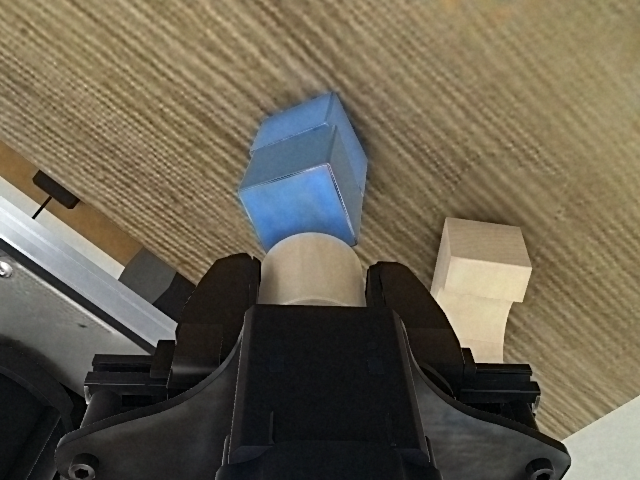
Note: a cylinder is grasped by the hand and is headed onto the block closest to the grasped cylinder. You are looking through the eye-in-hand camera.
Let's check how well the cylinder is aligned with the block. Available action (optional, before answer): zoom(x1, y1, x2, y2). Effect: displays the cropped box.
zoom(150, 110, 400, 360)
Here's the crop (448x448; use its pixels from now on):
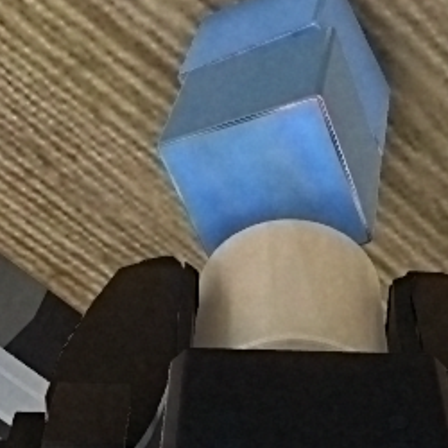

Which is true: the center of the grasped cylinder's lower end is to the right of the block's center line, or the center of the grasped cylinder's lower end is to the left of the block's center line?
right

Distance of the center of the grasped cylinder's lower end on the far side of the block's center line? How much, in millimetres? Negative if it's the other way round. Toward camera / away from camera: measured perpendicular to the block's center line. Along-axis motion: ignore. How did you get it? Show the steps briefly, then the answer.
Leading end at [289, 294], block at [266, 194]
Gap along the axis ≈ 16.7 mm
Pushed straight on, it lands at [299, 239]
Its miss has a component of 37.3 px further from the camera
Scale that way ≈ 4.99 px/mm
Offset = 37.3 / 4.99 = 7.5 mm
=> 7.5
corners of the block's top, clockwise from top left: [151, 143], [319, 94], [378, 243], [218, 285]
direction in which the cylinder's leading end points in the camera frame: [-0.02, -0.55, 0.84]
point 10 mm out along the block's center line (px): [258, 224]
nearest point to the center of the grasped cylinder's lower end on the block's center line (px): [253, 246]
